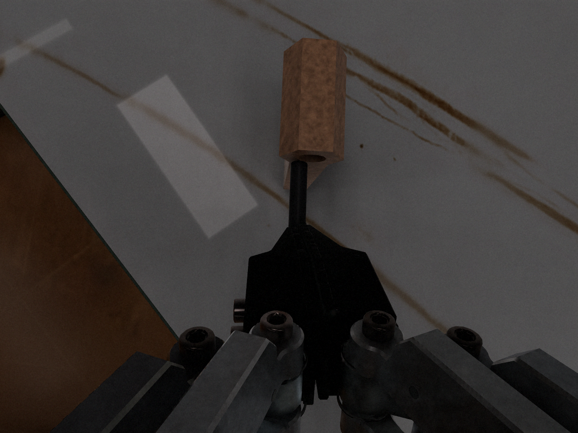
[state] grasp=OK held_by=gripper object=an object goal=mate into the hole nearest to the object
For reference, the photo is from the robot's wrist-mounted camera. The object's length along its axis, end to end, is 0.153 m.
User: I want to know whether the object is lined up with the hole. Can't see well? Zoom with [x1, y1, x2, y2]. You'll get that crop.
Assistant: [240, 130, 350, 240]
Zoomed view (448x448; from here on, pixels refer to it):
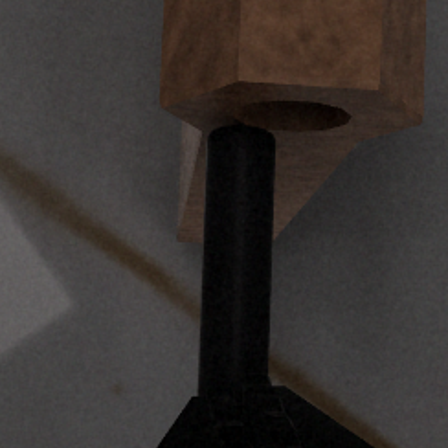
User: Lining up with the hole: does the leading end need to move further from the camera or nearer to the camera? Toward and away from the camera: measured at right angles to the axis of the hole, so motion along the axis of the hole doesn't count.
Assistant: nearer
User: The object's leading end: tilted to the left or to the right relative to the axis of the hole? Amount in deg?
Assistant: 0 degrees
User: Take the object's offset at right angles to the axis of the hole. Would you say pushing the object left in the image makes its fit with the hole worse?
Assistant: Yes
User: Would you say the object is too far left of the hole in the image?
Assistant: Yes
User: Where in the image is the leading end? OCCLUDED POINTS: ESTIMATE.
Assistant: (241, 130)
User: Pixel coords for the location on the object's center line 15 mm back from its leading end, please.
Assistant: (235, 311)
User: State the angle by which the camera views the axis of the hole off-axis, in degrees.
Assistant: 75 degrees
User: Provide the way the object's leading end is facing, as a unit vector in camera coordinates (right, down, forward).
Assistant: [0.04, -0.99, 0.10]
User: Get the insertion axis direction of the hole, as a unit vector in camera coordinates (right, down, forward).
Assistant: [0.04, -0.99, 0.11]
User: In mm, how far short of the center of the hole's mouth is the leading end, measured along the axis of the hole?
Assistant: 1 mm
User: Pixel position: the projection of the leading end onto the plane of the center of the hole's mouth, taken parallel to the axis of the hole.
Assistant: (241, 124)
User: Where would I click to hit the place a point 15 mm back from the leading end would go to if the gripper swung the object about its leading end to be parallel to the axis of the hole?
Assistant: (233, 311)
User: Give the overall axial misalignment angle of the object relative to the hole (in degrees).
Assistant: 1 degree
